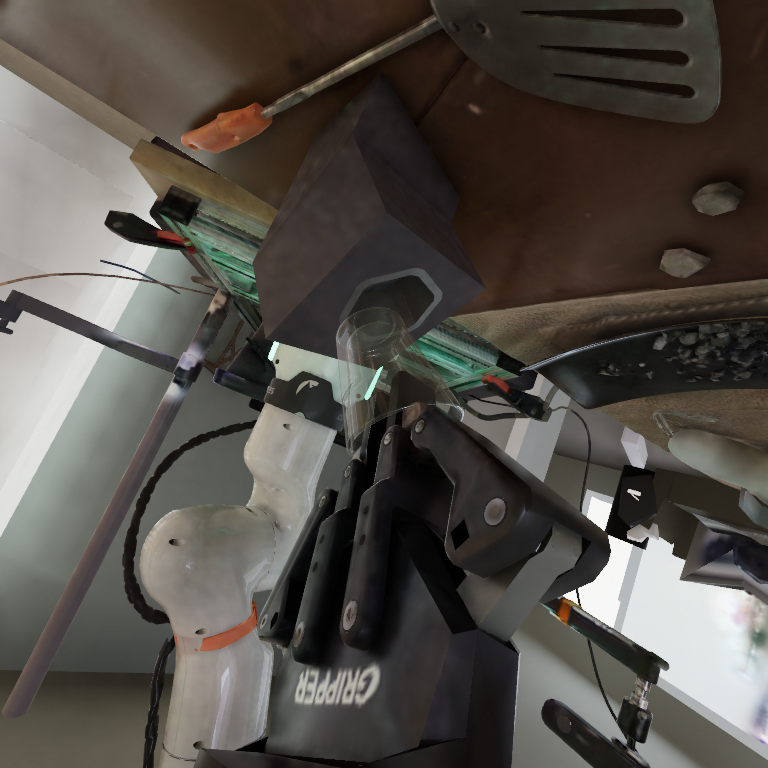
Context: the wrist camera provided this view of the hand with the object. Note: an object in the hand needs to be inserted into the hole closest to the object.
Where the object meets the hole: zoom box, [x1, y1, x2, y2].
[220, 220, 480, 480]
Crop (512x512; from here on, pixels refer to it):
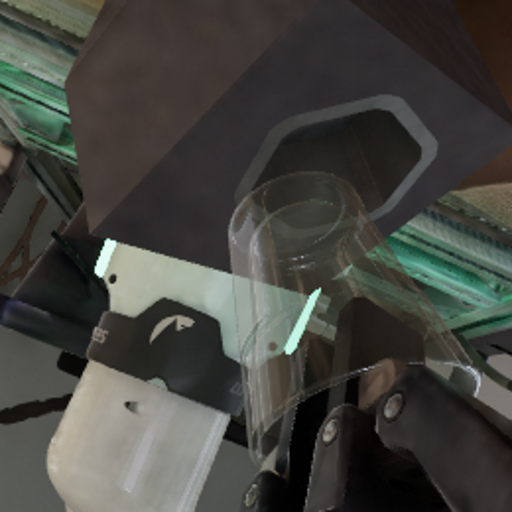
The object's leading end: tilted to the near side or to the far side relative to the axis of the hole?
far side
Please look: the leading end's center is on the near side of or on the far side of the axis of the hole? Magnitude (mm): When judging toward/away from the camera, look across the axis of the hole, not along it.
far side, 6 mm
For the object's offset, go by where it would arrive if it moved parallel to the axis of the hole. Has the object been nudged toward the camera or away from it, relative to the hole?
Away from it
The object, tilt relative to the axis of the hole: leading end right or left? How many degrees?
left, 1.4°
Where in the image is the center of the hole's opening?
[337, 174]
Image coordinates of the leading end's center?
[293, 217]
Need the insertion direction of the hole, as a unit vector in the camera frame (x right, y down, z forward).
[-0.28, -0.85, 0.44]
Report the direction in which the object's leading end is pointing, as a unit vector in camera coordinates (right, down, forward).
[-0.29, -0.82, 0.50]
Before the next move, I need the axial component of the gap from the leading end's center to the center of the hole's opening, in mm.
4 mm
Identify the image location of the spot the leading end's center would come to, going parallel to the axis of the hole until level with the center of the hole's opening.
[289, 206]
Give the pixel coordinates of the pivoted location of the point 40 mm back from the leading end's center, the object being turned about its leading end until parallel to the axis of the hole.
[336, 347]
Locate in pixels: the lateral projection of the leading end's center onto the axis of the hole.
[341, 185]
